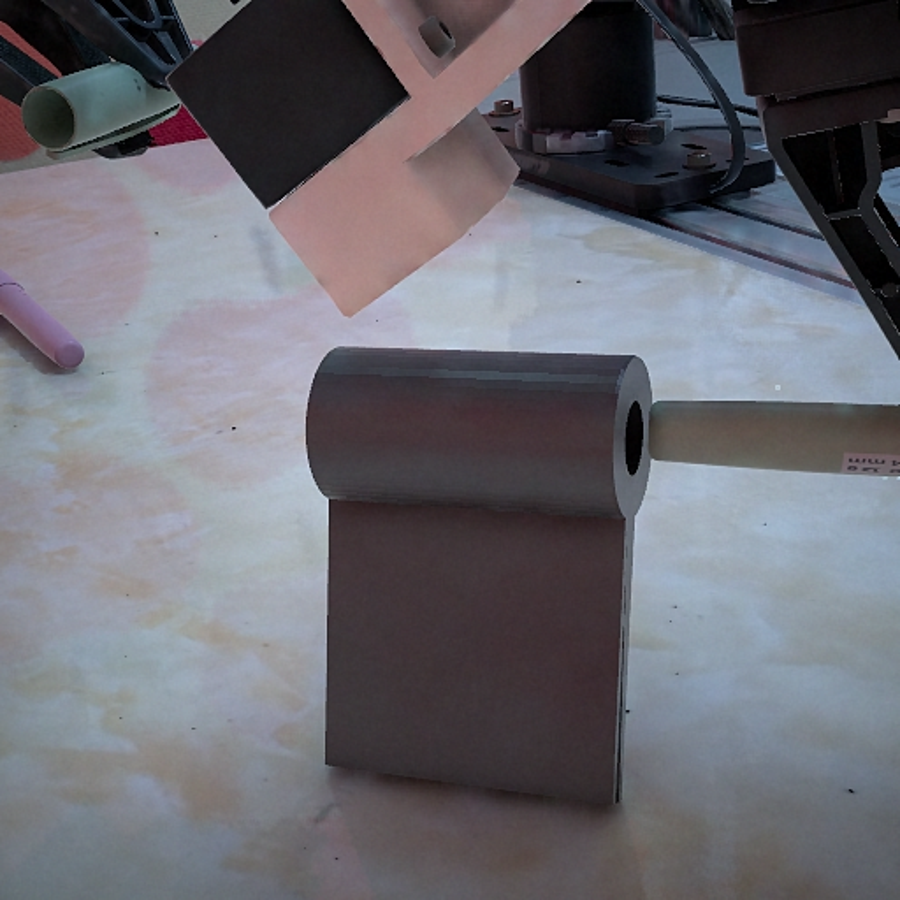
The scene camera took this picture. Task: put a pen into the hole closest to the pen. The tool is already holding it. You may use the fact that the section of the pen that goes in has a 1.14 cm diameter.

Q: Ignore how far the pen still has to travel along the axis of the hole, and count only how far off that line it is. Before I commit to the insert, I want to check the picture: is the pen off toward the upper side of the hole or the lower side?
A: It's off toward the upper side in the picture.
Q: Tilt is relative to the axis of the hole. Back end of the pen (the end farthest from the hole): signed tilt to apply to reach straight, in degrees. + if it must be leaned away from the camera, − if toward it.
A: -12.8°
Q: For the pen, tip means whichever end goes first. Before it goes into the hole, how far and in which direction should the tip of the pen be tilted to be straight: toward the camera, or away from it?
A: 12.8° away from the camera
